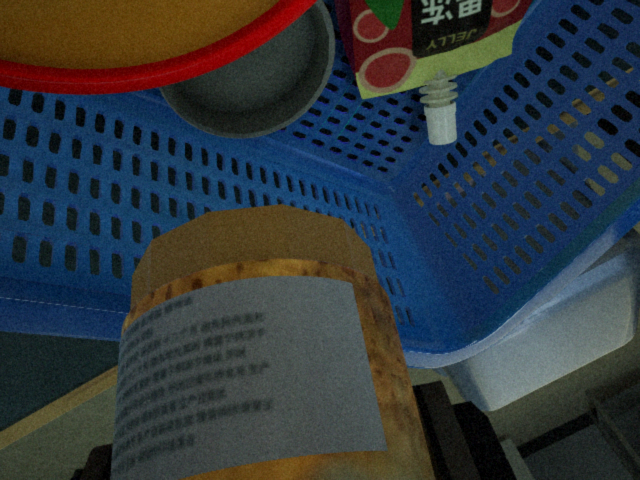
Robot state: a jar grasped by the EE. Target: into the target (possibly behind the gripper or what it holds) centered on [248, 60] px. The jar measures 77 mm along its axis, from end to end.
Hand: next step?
Swing the jar's back end 11° right and 8° towards the camera, pivoting on its leading end. Move the jar 21.8 mm right and 10.3 mm towards the camera. Then push it straight in.
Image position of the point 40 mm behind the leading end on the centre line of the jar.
(270, 427)
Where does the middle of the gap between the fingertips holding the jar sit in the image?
(277, 440)
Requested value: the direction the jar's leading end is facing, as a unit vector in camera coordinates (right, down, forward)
[-0.15, -0.82, 0.55]
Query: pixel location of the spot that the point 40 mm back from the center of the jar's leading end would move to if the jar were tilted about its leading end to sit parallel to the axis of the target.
(296, 410)
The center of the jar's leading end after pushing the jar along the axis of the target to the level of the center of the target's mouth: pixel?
(203, 102)
